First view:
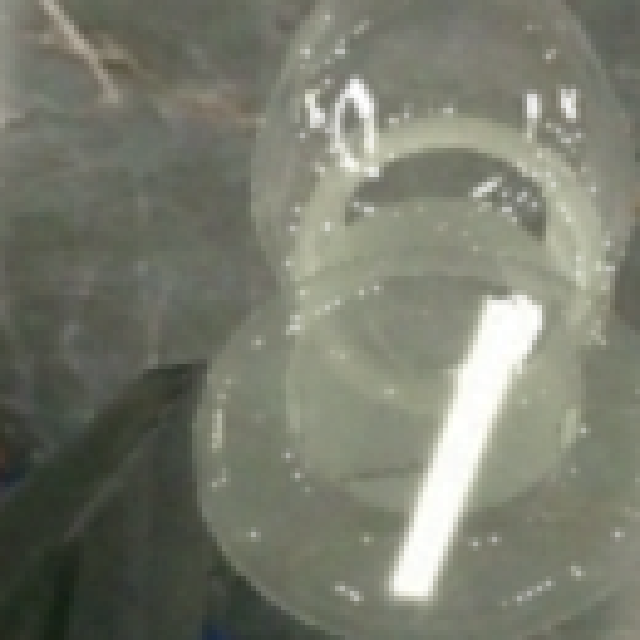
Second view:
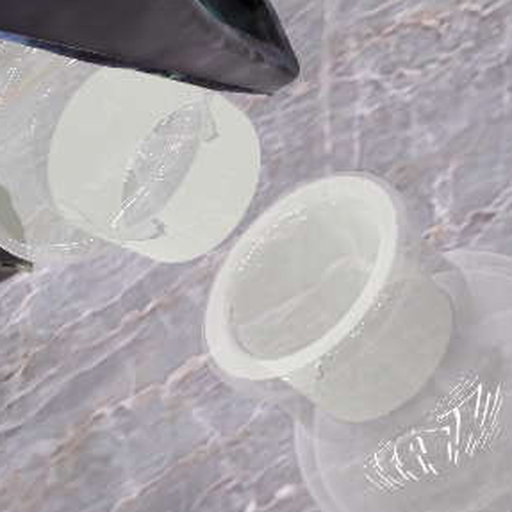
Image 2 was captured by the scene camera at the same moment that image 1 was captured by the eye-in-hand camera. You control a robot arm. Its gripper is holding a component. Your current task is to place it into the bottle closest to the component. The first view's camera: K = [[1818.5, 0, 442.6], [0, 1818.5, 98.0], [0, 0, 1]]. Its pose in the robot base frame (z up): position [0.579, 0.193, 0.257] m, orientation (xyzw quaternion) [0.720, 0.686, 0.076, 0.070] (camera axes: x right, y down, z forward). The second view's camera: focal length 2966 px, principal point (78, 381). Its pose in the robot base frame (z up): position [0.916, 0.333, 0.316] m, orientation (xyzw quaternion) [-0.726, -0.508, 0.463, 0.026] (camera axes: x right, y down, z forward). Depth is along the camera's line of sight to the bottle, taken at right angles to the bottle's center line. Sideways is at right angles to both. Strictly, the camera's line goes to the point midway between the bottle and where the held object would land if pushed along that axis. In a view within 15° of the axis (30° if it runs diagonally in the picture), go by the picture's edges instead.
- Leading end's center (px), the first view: (433, 305)
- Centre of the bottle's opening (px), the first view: (449, 267)
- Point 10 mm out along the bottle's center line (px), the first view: (451, 298)
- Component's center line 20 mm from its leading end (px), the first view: (434, 444)
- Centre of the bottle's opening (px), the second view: (299, 276)
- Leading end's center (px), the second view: (189, 181)
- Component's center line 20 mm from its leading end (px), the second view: (93, 124)
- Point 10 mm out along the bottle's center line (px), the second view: (253, 235)
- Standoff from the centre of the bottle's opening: 20.8 mm
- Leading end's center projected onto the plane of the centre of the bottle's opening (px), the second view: (287, 266)
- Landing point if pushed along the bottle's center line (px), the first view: (431, 239)

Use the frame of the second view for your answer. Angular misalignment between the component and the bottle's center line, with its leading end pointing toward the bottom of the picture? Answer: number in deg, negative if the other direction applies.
-7

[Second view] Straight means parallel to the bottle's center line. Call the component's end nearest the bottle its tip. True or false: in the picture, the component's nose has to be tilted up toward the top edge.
False

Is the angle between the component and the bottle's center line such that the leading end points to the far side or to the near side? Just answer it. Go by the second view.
Far side

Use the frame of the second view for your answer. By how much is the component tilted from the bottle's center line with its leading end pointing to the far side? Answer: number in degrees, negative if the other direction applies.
13

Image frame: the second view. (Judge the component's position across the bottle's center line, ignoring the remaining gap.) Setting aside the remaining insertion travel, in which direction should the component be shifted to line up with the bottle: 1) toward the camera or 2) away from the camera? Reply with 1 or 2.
1

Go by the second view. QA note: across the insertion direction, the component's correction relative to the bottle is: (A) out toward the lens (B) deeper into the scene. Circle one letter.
A

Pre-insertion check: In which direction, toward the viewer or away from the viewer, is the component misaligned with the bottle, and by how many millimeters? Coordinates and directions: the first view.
Toward the viewer, 3.0 mm
